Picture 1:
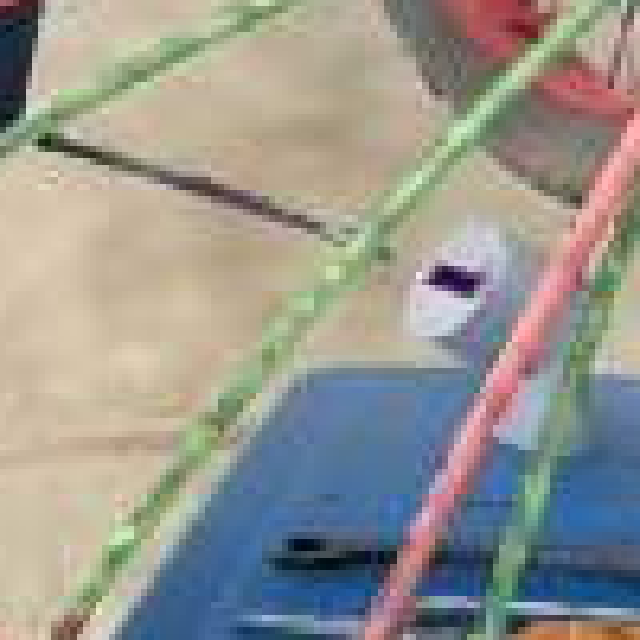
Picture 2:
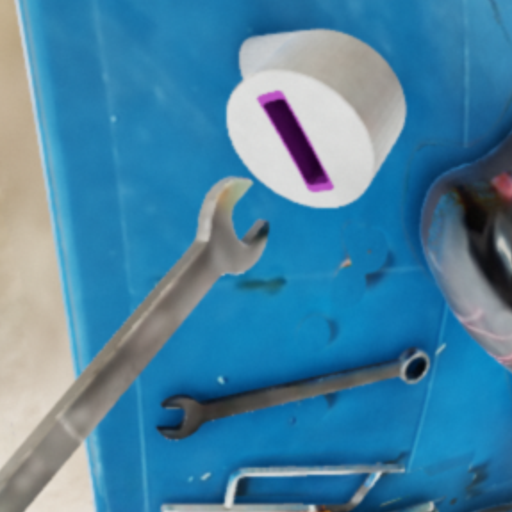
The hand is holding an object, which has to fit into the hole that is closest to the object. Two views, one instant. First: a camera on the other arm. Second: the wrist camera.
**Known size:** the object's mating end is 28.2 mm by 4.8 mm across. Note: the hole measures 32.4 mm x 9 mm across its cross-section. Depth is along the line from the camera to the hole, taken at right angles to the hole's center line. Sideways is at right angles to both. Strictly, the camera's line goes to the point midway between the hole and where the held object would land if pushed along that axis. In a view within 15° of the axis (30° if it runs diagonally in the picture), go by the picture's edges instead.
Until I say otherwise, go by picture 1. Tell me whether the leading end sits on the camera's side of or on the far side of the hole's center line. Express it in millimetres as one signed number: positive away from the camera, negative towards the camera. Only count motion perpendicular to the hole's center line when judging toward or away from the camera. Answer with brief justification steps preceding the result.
Picture 1: leading end at (383, 251), hole at (454, 280)
Picture 2: leading end at (256, 201), hole at (296, 143)
Let g be the gap along the axis, d the offset away from picture 1's camera, and s the offset to the right in picture 1
s ≈ -1.7 mm
In picture 1 it looks 25.2 mm out along the axis: 0.9 g + 0.44 d = 25.2
In picture 2 it looks 1.7 mm across the axis (right is positive): -0.83 d + 0.56 s = 1.7
Solving: g = 29.6 mm, d = -3.2 mm
Answer: -3.2
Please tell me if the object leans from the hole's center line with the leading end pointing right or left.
right
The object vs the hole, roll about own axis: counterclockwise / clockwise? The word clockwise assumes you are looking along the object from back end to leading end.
clockwise
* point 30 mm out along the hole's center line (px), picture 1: (381, 245)
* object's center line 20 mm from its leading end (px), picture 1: (330, 231)
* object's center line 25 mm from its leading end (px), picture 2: (211, 254)
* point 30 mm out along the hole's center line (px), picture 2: (255, 193)
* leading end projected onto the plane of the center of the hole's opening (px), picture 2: (296, 151)
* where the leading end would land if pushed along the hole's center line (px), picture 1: (455, 285)
